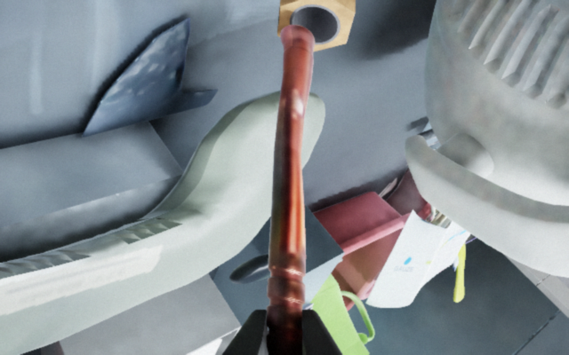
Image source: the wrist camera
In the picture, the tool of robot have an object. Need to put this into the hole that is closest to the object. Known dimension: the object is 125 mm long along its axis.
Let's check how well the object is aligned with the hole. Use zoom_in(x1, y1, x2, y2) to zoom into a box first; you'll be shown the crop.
zoom_in(210, 0, 430, 220)
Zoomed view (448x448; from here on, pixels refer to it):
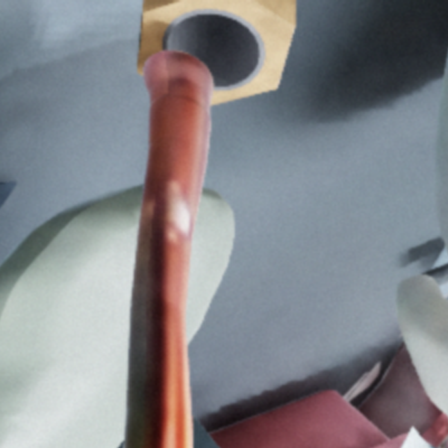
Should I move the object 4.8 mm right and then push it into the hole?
No. Tilt the object's rear end 4° to the near side, pivoting on its leading end. Then make that move, and push it straight in.
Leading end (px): (178, 70)
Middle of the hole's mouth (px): (212, 52)
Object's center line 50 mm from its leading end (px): (163, 398)
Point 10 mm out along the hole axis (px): (209, 106)
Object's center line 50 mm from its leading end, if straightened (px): (152, 388)
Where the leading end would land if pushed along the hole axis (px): (179, 51)
